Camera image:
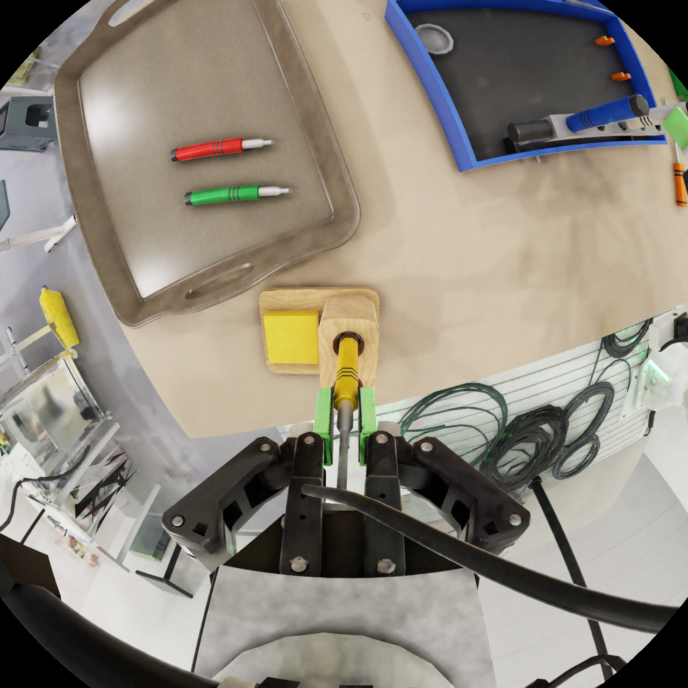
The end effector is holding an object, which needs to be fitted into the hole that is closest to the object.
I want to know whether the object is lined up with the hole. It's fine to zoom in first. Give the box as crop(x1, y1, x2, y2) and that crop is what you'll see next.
crop(300, 300, 400, 400)
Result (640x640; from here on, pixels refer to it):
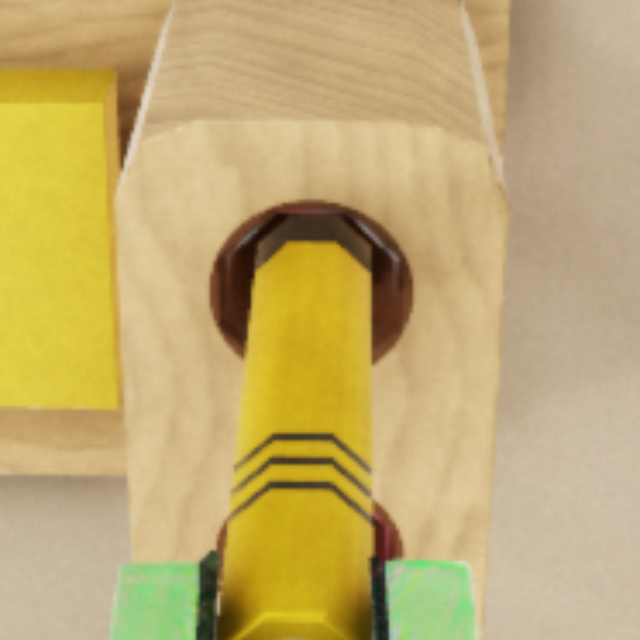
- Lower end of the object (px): (314, 261)
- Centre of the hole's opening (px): (311, 294)
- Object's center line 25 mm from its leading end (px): (308, 370)
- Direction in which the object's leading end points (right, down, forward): [0.04, -0.47, 0.88]
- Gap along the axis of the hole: 0.0021 m
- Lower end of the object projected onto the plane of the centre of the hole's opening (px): (314, 254)
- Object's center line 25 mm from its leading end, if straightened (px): (310, 364)
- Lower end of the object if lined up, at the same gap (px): (310, 302)
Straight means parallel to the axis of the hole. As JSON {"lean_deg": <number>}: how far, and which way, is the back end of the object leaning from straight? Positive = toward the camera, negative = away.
{"lean_deg": -2}
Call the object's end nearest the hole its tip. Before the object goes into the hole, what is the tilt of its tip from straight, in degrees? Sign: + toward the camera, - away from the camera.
+2°
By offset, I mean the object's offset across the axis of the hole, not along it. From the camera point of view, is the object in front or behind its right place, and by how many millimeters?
In front, 5.3 mm
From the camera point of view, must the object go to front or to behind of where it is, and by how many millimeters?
To behind, 5.3 mm
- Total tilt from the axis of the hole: 2 deg
